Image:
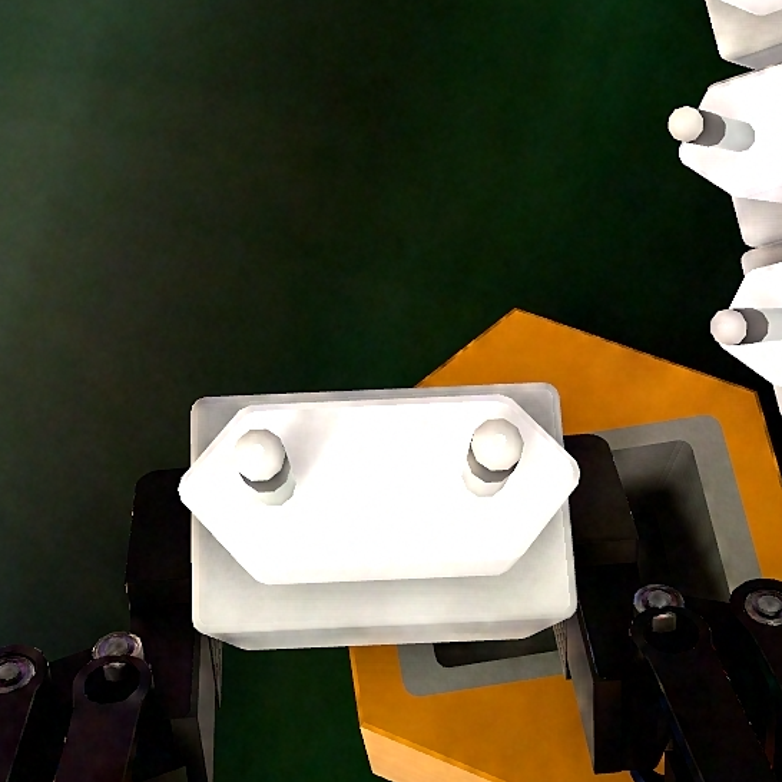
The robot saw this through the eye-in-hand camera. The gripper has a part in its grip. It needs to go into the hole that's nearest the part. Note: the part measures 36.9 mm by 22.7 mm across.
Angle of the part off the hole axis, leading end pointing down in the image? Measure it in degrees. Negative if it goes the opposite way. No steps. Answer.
-8

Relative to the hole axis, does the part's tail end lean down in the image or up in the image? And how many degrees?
down, 8°

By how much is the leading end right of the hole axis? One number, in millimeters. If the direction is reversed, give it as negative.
-24.0

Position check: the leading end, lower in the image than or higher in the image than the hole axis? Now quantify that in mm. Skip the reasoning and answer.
lower, 0.9 mm

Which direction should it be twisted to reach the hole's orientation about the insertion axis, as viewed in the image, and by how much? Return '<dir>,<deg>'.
counterclockwise,6

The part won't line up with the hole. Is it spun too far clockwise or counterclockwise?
It's spun 6° too far clockwise.

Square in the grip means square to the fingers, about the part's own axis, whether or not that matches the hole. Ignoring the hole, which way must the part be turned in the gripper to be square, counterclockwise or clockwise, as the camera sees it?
It must be turned counterclockwise in the gripper.

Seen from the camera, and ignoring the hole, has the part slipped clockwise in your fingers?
Yes

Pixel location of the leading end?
(380, 550)

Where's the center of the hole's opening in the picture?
(567, 550)

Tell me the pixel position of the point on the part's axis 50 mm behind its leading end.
(379, 502)

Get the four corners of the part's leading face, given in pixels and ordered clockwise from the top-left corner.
(234, 466), (518, 454), (533, 638), (236, 650)

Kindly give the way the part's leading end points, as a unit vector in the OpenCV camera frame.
[0.03, 0.35, 0.94]

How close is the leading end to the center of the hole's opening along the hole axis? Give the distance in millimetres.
Unclear from nearly end-on: probably 0 to 7 mm. A look from the side would help.

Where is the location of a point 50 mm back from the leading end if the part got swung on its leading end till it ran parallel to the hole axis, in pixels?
(366, 428)

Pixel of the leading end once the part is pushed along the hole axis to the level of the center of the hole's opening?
(381, 559)
